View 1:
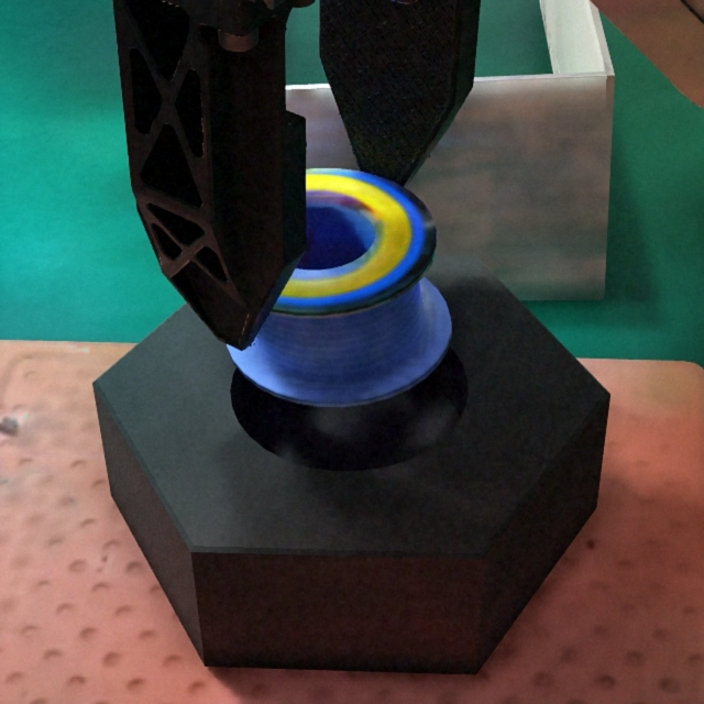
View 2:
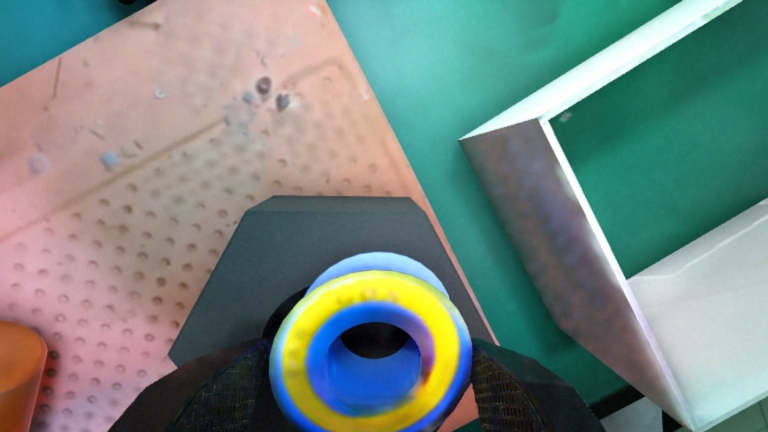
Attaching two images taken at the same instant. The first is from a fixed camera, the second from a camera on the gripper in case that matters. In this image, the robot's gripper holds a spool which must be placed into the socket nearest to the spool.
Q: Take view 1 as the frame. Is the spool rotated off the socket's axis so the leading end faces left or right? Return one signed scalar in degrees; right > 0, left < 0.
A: +1

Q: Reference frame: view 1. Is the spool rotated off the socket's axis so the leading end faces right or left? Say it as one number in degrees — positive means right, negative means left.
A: +1

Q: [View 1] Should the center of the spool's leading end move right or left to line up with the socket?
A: Right

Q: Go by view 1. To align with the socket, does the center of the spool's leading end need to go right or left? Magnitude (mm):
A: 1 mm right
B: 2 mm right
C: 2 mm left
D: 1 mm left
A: B

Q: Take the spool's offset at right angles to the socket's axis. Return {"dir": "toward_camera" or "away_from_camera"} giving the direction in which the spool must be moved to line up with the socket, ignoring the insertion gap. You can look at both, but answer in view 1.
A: {"dir": "toward_camera"}

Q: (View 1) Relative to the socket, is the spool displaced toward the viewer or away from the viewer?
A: Away from the viewer
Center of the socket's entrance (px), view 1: (349,385)
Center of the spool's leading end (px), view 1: (338,330)
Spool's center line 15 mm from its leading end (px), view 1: (335,266)
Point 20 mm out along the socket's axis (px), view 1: (347,299)
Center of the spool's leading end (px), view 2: (375,324)
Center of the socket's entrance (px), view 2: (338,351)
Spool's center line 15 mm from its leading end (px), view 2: (378,356)
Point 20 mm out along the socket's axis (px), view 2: (332,404)
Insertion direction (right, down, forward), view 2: [-0.07, -0.20, 0.98]
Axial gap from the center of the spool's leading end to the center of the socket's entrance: 2 mm
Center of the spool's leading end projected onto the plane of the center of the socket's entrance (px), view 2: (375,321)
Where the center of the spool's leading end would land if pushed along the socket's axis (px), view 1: (338,337)

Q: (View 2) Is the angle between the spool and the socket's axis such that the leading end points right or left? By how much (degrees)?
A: 0 degrees
